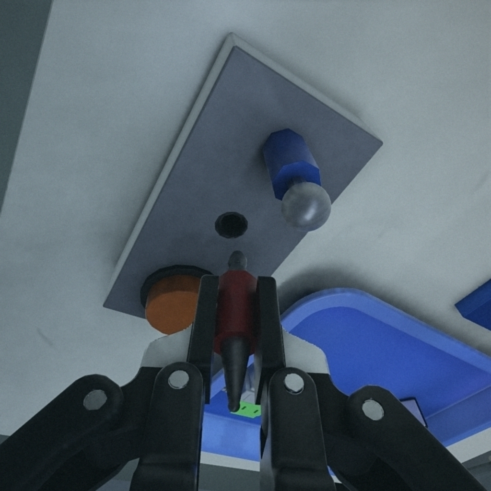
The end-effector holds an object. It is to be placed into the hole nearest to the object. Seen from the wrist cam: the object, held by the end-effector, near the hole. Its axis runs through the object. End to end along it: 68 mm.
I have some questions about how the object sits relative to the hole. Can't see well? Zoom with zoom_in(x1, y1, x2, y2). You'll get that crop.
zoom_in(200, 190, 320, 310)
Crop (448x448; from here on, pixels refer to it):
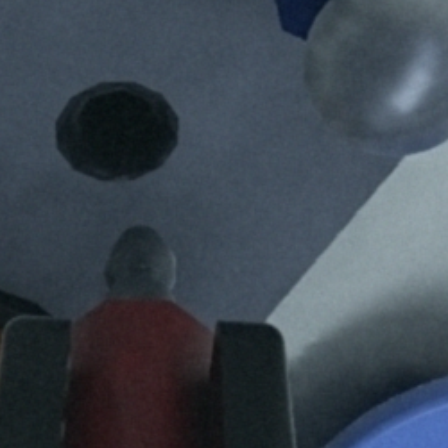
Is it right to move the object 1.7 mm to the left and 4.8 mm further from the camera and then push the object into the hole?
Not yet. That move goes the wrong way. Tilt the object's tail end 4° to the right, pivoting on its leading end. Move the object 1.7 mm to the left and 4.8 mm nearer to the camera. Then guide it straight in.
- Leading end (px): [140, 240]
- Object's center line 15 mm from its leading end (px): [138, 332]
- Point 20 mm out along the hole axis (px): [125, 238]
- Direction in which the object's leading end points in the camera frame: [0.00, -0.64, 0.77]
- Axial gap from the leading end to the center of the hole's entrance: 14.9 mm
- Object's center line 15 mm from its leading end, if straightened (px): [149, 330]
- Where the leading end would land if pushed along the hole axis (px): [133, 162]
